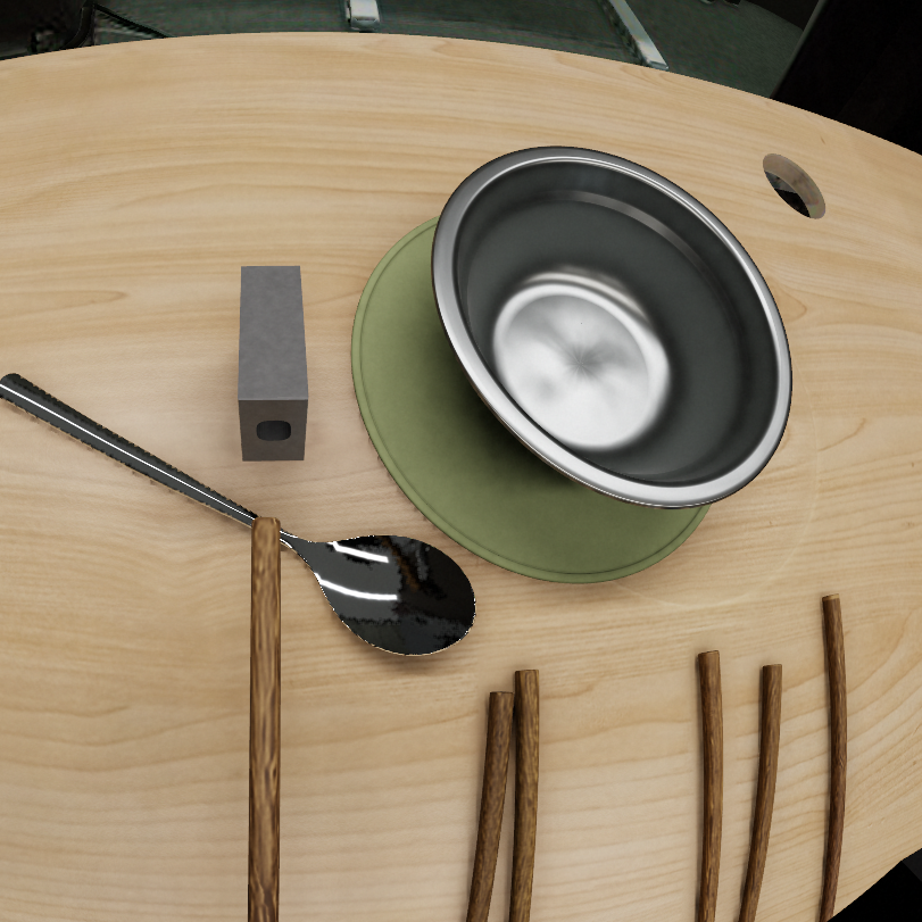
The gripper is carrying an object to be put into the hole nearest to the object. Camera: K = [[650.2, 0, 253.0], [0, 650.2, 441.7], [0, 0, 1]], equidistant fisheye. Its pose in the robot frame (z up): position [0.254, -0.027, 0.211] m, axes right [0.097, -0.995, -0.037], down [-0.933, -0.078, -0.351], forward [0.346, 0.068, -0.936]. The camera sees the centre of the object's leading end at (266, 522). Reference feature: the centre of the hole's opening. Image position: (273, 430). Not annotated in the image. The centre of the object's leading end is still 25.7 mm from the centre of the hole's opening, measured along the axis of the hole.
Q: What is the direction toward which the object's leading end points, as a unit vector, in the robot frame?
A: [0.97, 0.09, -0.24]

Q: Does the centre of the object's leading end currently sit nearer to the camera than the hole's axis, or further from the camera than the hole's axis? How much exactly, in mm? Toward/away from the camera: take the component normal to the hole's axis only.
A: Further, 3.9 mm

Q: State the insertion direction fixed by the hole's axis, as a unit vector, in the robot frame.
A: [0.97, 0.10, -0.24]

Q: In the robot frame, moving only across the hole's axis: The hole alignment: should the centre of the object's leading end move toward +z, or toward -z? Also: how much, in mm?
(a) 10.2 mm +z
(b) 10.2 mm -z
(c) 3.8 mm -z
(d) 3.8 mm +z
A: d
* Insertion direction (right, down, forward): [0.00, -0.83, 0.56]
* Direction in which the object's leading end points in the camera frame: [0.01, -0.82, 0.57]
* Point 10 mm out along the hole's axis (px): (274, 462)
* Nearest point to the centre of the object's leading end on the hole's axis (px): (274, 515)
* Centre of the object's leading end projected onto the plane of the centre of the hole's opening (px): (265, 439)
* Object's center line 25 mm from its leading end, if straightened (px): (266, 615)
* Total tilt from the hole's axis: 0.5°
